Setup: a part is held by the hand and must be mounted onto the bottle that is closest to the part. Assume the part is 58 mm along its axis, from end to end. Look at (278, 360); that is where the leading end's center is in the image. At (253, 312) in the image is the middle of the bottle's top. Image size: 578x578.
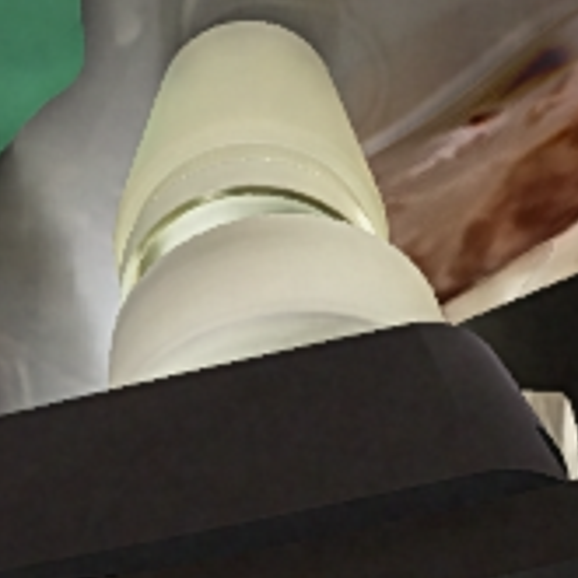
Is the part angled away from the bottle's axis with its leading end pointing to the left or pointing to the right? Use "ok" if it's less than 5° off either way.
ok

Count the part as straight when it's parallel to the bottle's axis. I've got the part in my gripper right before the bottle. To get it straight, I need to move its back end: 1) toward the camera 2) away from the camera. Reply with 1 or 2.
1

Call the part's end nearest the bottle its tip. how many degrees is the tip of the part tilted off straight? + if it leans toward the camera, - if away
+7°

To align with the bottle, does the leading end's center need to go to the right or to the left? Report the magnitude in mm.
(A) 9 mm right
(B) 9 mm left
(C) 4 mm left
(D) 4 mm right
C

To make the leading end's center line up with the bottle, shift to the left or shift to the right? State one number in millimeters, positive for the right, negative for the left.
-4

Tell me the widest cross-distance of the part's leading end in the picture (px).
334

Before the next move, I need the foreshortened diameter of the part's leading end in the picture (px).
262

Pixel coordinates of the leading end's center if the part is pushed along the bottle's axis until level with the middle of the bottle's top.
(273, 300)

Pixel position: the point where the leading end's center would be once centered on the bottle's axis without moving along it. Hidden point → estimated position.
(255, 374)
